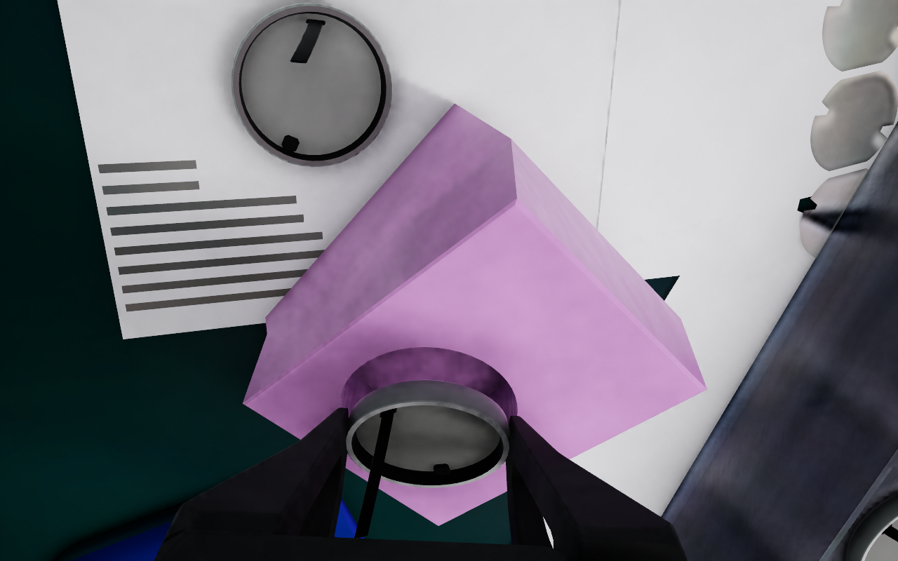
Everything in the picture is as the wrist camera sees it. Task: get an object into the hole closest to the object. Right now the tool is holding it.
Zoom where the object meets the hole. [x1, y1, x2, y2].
[280, 241, 600, 561]
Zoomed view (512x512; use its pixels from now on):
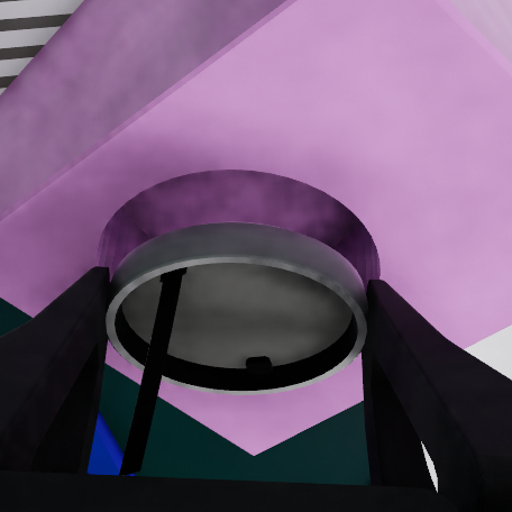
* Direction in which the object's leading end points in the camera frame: [0.02, -0.71, 0.70]
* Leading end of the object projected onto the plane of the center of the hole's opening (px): (239, 274)
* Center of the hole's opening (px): (237, 273)
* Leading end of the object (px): (238, 289)

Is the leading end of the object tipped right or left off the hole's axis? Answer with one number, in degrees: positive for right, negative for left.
-1

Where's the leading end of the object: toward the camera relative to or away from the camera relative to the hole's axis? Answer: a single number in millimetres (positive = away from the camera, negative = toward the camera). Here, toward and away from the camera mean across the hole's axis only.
0.3

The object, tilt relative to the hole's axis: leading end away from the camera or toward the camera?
Toward
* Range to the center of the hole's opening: 20.8 cm
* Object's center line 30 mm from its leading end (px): (231, 443)
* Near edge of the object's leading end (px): (243, 215)
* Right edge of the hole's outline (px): (379, 282)
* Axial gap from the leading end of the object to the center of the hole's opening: 3.7 mm
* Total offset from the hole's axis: 0.4 mm
